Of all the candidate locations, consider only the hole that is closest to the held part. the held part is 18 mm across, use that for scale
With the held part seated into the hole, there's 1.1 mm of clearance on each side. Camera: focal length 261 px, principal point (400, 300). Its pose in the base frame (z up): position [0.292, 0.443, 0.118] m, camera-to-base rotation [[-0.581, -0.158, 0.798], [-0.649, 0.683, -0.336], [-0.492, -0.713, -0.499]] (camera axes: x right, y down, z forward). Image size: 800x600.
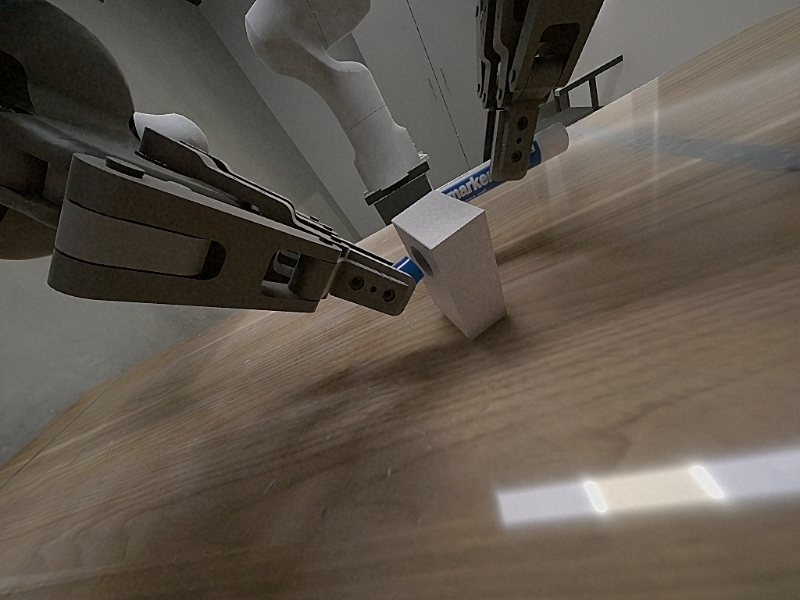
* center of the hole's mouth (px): (422, 261)
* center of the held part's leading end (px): (414, 265)
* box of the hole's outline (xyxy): [410, 245, 433, 277]
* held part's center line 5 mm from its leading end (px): (408, 272)
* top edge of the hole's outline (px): (410, 246)
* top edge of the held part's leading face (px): (405, 255)
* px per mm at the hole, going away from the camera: 0.4
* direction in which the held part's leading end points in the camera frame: [0.73, -0.68, -0.01]
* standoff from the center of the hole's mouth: 3.2 mm
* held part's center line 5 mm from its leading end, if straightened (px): (407, 271)
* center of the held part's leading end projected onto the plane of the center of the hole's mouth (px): (419, 262)

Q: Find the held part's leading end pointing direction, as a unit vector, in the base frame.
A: [-0.32, -0.94, 0.13]

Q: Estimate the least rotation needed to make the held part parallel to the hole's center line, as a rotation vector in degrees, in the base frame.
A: [7, -2, 0]

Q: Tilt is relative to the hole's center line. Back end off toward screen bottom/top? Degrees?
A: Toward screen bottom, 7°

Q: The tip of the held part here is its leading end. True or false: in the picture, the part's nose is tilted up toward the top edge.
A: True

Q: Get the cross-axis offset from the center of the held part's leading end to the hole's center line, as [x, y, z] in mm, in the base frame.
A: [-4.8, 1.7, 1.9]

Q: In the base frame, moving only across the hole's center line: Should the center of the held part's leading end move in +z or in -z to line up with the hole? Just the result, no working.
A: +z

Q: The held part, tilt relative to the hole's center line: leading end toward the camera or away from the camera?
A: toward

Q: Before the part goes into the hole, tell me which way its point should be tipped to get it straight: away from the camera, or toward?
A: Away

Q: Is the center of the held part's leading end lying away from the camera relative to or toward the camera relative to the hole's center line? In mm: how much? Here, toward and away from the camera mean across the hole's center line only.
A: Hard to tell from this view: somewhere between 3.0 mm away and 14.0 mm away. A closer look or another angle would help.
